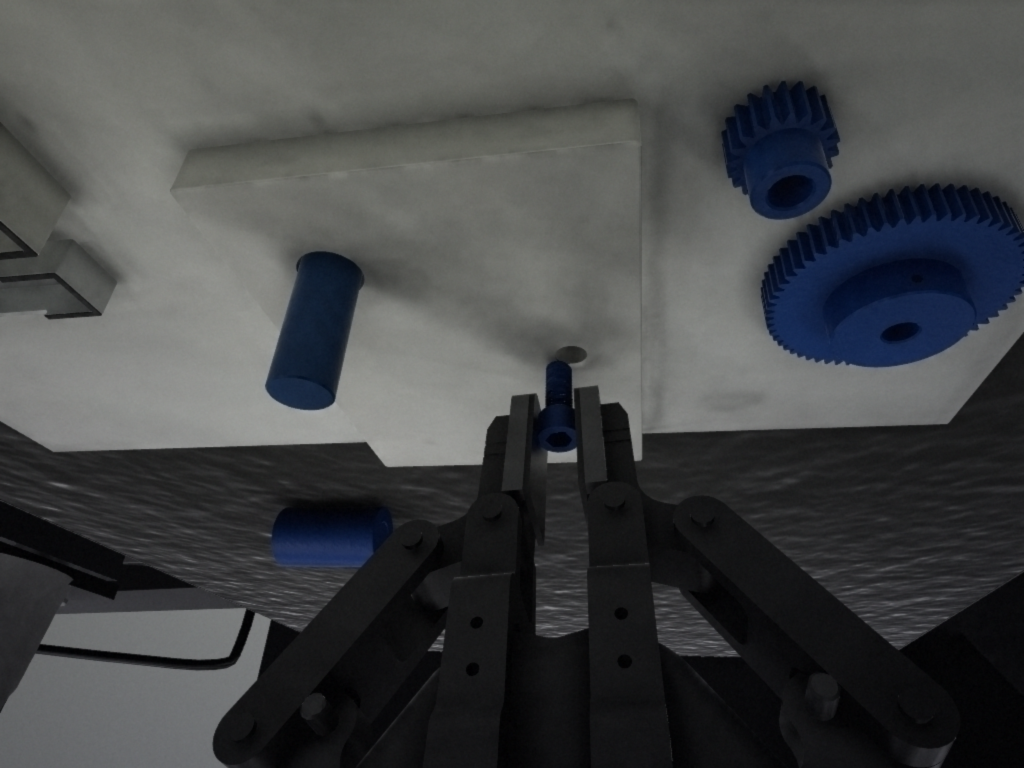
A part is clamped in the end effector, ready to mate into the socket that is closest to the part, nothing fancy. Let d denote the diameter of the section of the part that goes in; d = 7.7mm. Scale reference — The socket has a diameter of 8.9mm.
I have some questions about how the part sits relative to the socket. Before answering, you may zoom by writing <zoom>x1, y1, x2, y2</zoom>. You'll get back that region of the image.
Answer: <zoom>480, 330, 620, 470</zoom>
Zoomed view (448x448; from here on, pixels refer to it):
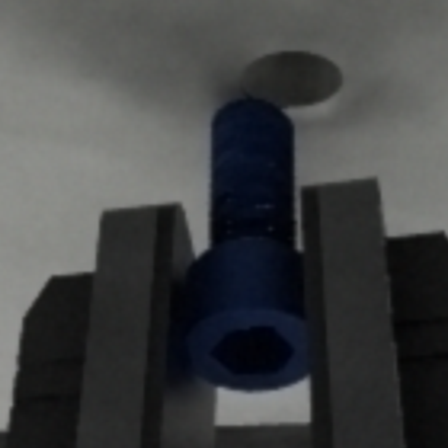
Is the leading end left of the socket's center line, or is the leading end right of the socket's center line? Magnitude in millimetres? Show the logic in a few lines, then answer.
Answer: Leading end at (252, 125), socket at (292, 81)
Gap along the axis ≈ 2.3 mm
Pushed straight in, it lands at (252, 104)
Its miss has a component of 39.4 px left
Scale that way ≈ 10.78 px/mm
Offset = 39.4 / 10.78 = 3.7 mm
So: left, 3.7 mm
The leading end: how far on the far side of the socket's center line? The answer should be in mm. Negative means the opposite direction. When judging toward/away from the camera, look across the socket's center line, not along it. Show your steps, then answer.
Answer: Leading end at (252, 125), socket at (292, 81)
Gap along the axis ≈ 2.3 mm
Pushed straight in, it lands at (252, 104)
Its miss has a component of 23.5 px away from the camera
Scale that way ≈ 5.95 px/mm
Offset = 23.5 / 5.95 = 3.9 mm
So: 3.9
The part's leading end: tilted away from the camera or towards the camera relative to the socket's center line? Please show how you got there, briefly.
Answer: Leading end at (252, 125)
20 mm back along its center line: (252, 292)
If it were straight, that would be at (249, 315)
The difference has a component of 19.8 px towards the camera
At about 5.34 px/mm, that's 19.8 / 5.34 = 3.7 mm
Its back end leans asin(3.7 / 20) = 11° that way, so its leading end points away from the camera
So: away
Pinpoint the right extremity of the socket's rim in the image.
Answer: (341, 81)
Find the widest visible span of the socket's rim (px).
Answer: 98 px
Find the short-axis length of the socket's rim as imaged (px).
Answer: 54 px
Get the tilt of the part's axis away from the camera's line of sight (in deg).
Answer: 47°
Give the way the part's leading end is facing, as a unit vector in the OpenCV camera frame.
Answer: [0.04, -0.74, 0.67]
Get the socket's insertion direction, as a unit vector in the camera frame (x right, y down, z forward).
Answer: [0.05, -0.85, 0.52]
